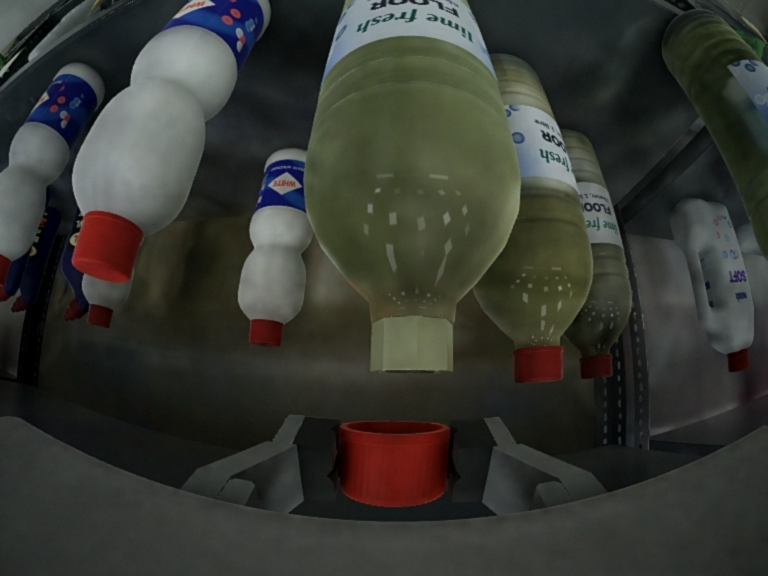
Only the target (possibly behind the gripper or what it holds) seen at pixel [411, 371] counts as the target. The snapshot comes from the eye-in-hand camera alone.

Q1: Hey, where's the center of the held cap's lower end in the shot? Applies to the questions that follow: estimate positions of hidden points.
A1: x=394, y=426
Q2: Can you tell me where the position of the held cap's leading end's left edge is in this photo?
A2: x=338, y=424
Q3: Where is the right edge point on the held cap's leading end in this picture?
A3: x=450, y=426
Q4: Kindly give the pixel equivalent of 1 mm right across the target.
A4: 3.3
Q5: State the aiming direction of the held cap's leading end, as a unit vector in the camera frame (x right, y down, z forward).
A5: [0.02, -0.96, 0.29]
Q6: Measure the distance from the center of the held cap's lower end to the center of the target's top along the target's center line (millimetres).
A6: 16 mm
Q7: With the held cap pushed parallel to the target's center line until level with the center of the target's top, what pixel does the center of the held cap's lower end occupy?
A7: x=395, y=369
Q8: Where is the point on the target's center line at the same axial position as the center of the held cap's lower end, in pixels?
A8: x=410, y=423
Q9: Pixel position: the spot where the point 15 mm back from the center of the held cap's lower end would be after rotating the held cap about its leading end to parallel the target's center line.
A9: x=392, y=478
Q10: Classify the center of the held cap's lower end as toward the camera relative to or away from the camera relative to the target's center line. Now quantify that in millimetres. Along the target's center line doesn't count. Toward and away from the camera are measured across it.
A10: Hard to tell from this view: probably between 20 mm toward and 3 mm away. I'd look again from closer, or from another side.
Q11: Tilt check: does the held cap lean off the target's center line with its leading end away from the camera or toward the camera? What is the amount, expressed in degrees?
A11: Toward, 0.8°
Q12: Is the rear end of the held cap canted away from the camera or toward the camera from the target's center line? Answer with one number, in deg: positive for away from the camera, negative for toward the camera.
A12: 0.8
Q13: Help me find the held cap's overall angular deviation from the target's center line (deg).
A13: 1.0°
